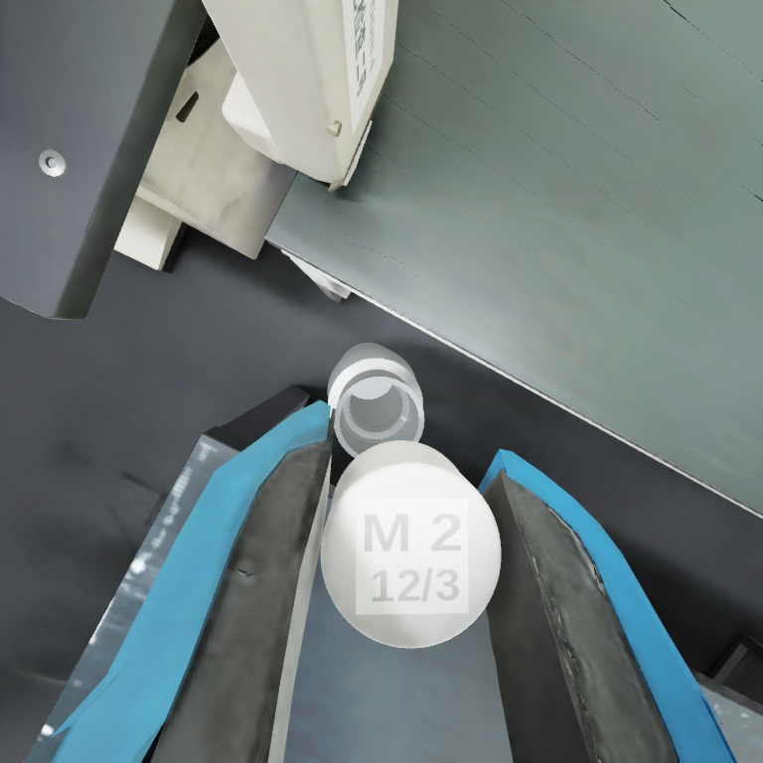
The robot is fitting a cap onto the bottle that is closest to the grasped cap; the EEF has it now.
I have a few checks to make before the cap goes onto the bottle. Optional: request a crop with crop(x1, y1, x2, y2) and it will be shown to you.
crop(220, 240, 560, 580)
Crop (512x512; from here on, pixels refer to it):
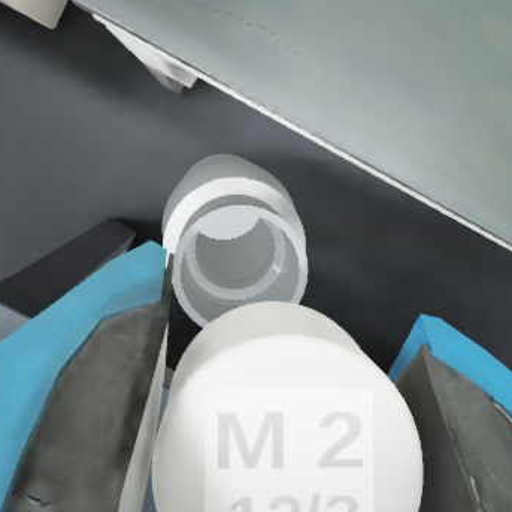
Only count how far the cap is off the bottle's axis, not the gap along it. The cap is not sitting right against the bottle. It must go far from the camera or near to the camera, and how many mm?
Near to the camera, by 19.5 mm.
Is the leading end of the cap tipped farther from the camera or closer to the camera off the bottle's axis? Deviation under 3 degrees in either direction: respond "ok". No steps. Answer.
Farther
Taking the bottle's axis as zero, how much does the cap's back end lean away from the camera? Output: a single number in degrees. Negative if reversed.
-12
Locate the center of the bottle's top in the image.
[240, 272]
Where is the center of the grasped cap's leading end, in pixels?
[272, 406]
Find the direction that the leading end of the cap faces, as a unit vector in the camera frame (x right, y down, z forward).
[-0.03, 0.05, 1.00]
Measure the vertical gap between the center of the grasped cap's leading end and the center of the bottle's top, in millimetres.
30.2 mm
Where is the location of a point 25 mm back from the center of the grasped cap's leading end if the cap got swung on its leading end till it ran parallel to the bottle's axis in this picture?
[295, 500]
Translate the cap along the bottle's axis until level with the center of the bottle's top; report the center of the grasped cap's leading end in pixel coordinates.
[257, 342]
